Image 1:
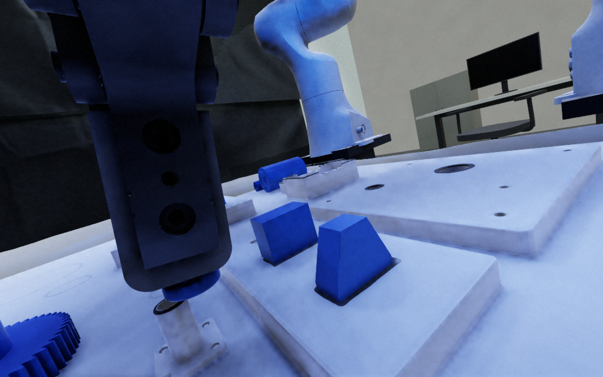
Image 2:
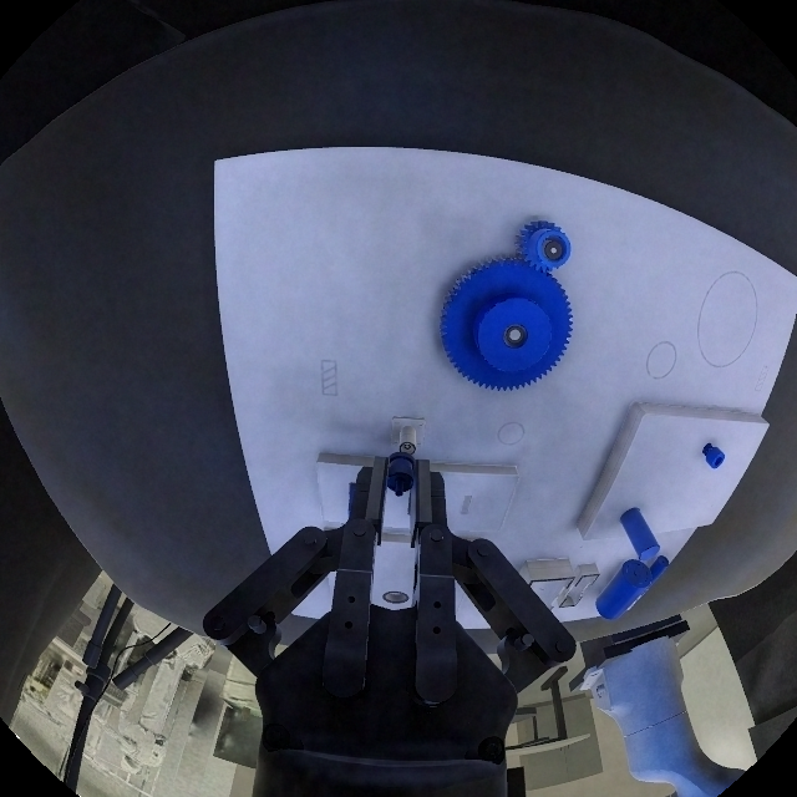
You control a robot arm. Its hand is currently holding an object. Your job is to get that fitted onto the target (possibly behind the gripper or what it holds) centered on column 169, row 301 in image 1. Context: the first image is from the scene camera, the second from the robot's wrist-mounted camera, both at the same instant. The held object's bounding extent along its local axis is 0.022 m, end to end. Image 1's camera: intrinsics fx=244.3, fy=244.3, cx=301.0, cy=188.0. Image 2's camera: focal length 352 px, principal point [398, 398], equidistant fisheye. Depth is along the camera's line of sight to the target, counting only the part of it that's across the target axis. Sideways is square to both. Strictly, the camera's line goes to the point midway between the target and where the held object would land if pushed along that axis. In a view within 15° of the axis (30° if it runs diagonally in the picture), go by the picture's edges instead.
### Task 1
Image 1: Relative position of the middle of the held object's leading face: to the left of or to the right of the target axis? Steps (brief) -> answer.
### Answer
Leading end at [194, 285], target at [169, 301]
Gap along the axis ≈ 2.0 mm
Pushed straight on, it lands at [196, 292]
Its miss has a component of 28.8 px to the right
Scale that way ≈ 4.29 px/mm
Offset = 28.8 / 4.29 = 6.7 mm
Answer: Right
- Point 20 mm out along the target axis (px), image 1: [142, 234]
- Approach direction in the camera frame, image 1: [0.26, 0.95, 0.17]
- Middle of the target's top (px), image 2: [407, 449]
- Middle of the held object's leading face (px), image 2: [401, 461]
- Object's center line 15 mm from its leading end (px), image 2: [399, 482]
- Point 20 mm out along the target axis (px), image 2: [406, 475]
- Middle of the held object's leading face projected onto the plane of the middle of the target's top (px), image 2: [401, 459]
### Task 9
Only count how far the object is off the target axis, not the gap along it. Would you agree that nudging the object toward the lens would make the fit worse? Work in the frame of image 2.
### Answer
No
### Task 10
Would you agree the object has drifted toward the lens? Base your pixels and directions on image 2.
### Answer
No
